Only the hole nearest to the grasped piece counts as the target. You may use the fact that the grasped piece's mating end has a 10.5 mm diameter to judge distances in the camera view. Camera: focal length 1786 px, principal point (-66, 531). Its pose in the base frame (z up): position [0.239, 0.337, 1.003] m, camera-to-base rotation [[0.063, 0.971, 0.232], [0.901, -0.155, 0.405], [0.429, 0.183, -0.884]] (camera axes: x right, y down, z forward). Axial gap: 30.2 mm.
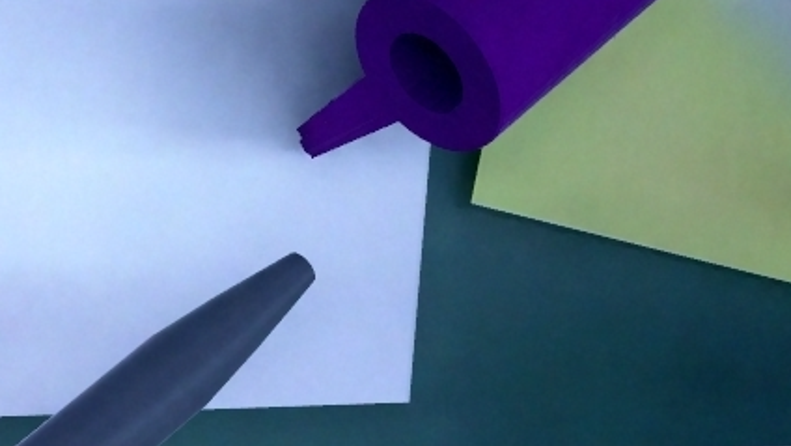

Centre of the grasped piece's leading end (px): (302, 266)
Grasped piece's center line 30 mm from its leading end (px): (130, 410)
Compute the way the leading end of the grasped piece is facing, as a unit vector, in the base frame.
[-0.48, 0.88, -0.06]
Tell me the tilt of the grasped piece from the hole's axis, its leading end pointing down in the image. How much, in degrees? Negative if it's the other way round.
1
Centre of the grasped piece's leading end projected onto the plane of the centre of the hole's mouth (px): (468, 125)
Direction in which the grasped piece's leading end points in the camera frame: [0.74, -0.61, 0.29]
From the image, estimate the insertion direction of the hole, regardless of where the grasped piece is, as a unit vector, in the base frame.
[-0.51, 0.86, 0.00]
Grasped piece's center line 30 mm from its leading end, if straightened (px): (127, 416)
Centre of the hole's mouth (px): (425, 73)
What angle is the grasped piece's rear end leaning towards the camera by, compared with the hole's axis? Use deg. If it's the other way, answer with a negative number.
4
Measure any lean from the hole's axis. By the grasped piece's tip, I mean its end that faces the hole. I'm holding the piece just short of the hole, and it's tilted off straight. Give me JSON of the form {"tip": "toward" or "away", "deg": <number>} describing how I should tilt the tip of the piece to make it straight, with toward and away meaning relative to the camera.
{"tip": "toward", "deg": 4}
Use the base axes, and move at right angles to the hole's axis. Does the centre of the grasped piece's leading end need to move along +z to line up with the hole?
No
